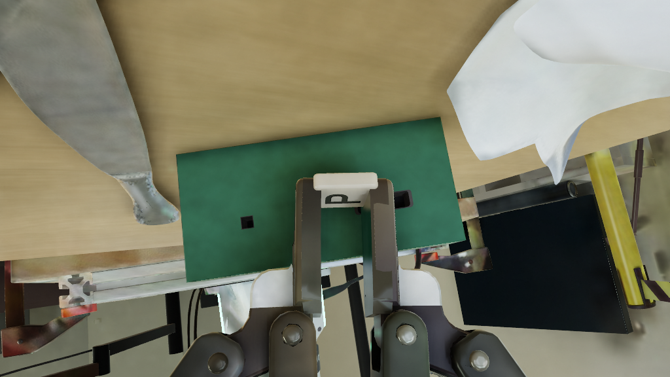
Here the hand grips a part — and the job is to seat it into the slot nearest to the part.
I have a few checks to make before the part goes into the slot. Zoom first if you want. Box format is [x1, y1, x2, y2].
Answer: [250, 90, 490, 330]
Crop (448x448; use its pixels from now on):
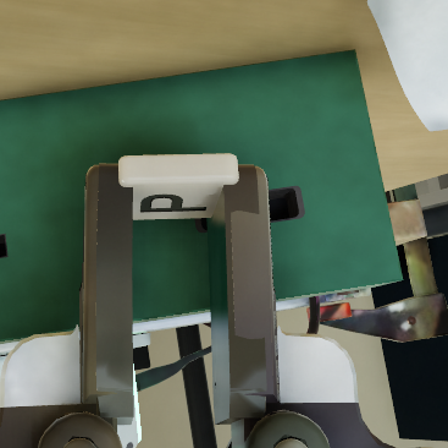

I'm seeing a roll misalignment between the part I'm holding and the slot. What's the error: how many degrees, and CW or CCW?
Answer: 6° CW

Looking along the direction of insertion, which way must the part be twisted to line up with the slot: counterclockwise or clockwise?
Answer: counterclockwise

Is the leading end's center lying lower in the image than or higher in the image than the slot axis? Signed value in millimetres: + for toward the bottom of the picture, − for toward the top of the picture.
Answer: 3

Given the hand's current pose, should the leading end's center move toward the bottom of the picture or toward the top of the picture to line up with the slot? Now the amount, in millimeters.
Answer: up, 3 mm

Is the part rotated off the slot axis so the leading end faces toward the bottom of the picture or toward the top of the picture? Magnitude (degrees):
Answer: down, 10°

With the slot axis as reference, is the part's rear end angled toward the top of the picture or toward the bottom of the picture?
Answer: up

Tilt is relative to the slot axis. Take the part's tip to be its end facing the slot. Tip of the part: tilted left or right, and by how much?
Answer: Left by 3°

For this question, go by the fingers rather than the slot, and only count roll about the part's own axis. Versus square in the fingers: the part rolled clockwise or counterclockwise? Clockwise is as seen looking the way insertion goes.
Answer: counterclockwise

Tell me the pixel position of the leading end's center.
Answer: [170, 207]

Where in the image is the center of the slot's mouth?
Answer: [248, 209]

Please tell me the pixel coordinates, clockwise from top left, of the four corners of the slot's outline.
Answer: [197, 201], [294, 187], [300, 216], [202, 231]

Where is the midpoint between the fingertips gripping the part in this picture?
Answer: [173, 186]

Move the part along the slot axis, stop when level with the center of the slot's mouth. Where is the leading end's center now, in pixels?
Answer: [168, 224]
